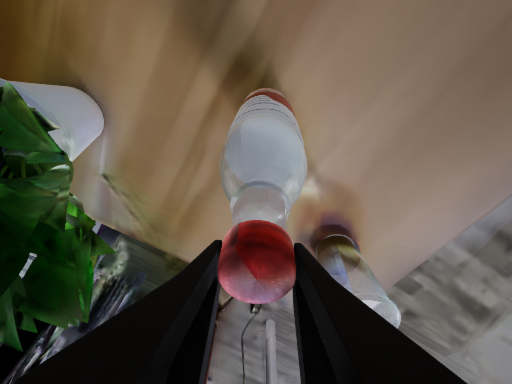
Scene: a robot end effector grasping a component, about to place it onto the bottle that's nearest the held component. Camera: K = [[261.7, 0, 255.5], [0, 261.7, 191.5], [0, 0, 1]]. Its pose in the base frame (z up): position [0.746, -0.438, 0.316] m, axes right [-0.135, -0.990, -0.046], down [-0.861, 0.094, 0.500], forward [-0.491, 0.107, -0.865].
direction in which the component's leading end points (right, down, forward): [0.03, -0.50, 0.87]
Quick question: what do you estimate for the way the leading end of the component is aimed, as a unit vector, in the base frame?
[0.00, 0.02, -1.00]
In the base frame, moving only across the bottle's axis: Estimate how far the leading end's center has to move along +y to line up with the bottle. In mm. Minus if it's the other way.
-0.7
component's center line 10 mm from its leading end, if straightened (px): [256, 265]
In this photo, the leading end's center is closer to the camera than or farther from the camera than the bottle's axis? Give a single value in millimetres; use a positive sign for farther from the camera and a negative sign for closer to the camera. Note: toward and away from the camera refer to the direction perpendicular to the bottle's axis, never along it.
4.7
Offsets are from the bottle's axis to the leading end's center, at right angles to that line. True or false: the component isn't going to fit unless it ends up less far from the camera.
True
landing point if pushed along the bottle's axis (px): [258, 232]
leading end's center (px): [257, 249]
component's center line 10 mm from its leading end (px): [257, 265]
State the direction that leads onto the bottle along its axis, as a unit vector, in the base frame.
[0.00, 0.00, -1.00]
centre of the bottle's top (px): [259, 225]
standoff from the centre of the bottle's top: 11.7 mm
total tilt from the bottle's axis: 1 degree
